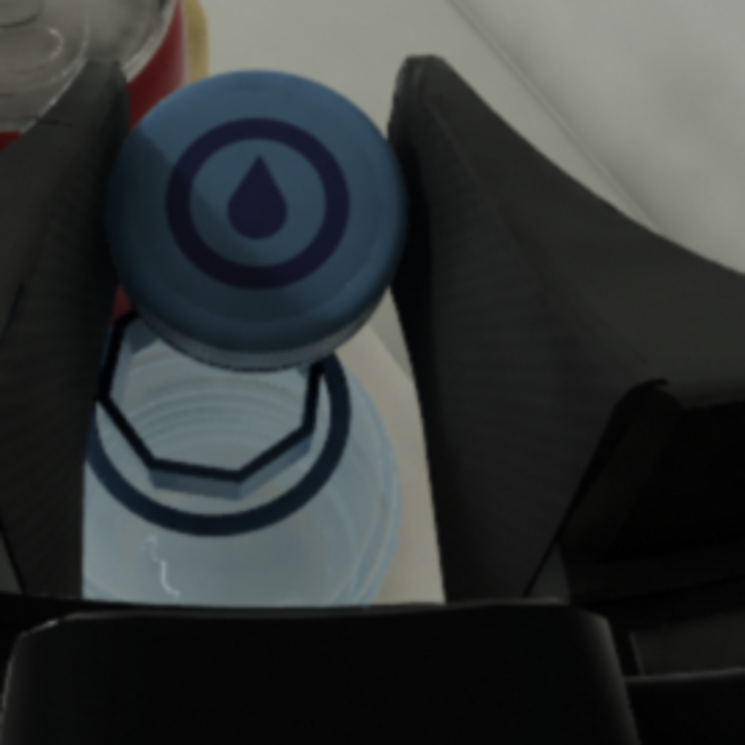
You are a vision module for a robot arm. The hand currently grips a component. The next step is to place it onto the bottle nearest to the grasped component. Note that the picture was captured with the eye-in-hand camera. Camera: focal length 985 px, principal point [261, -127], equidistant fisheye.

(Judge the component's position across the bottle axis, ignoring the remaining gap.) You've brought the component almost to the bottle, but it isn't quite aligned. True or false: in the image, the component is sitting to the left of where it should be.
False

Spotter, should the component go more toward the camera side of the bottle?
Yes

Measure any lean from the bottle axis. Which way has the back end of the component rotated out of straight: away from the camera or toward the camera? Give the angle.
Toward the camera, 11°
